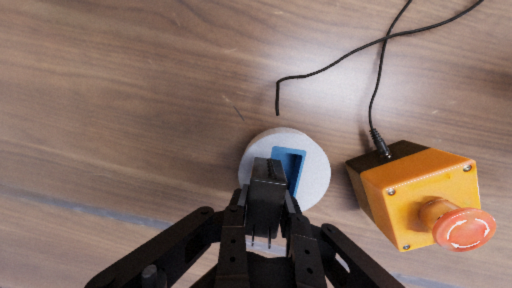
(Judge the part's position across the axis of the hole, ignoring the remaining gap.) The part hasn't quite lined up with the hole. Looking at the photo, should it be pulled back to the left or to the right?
It should be pulled back to the right.

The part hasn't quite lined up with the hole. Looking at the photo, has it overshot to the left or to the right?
It has overshot to the left.
